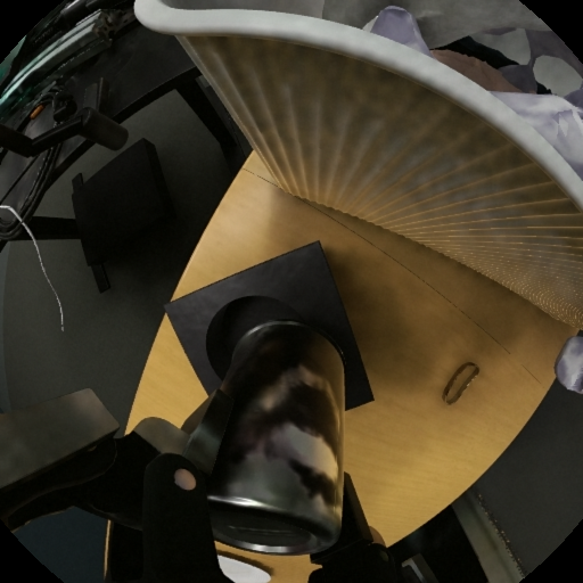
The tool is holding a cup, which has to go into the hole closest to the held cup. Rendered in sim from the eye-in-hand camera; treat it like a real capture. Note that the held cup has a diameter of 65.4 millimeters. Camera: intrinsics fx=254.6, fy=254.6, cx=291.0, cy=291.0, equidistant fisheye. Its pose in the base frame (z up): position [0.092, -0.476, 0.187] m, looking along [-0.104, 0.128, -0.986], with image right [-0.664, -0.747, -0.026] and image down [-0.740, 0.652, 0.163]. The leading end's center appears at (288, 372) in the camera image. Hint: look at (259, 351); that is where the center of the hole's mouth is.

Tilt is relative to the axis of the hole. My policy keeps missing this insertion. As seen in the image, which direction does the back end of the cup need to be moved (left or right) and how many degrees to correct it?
Right, 3 degrees
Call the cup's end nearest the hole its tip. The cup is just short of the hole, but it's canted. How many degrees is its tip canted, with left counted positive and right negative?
-3°
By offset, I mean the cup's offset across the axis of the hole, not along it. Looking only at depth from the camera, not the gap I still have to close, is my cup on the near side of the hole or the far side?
It's on the far side.
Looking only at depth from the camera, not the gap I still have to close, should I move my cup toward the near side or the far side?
Toward the near side.
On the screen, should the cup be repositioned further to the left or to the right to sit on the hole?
It should be repositioned further to the left.
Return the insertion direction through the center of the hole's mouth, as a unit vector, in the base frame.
[0.00, 0.00, -1.00]
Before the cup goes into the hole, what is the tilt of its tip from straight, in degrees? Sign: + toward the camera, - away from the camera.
+7°
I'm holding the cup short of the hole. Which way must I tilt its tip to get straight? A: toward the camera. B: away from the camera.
B
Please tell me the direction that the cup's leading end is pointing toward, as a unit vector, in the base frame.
[0.04, -0.13, -0.99]
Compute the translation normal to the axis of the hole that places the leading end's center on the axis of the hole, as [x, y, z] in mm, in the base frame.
[18.1, 6.9, 0.0]
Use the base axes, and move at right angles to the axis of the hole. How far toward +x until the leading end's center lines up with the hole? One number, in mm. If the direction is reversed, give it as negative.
18.1
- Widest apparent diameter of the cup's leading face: 115 px
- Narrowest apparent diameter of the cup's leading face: 94 px
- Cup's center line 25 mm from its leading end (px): (282, 401)
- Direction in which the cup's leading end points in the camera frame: [0.10, -0.28, 0.96]
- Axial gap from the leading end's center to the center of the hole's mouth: 8.3 mm
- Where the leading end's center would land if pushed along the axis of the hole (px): (288, 366)
